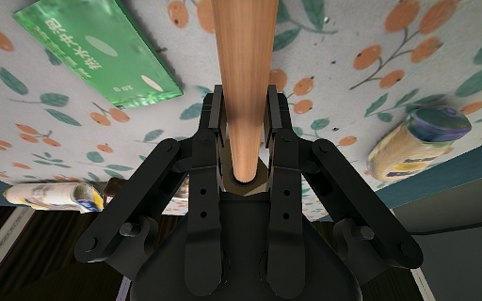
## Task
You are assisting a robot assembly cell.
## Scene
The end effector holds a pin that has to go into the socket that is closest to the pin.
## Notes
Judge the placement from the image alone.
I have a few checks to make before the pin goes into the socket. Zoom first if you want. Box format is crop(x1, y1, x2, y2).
crop(220, 110, 320, 210)
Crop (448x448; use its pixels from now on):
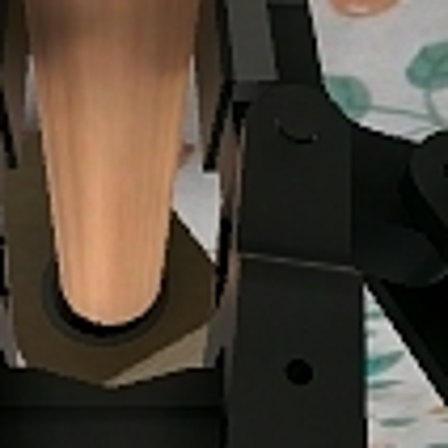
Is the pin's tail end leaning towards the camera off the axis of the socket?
yes
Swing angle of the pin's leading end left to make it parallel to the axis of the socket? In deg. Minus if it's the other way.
-2
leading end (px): [110, 278]
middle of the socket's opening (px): [104, 286]
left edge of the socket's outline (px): [50, 291]
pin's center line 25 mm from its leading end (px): [110, 233]
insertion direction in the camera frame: [0.06, 0.57, 0.82]
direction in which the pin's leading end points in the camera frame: [0.02, 0.54, 0.84]
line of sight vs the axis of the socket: 27°
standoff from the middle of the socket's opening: 4.0 mm
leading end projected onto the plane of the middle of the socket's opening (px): [111, 285]
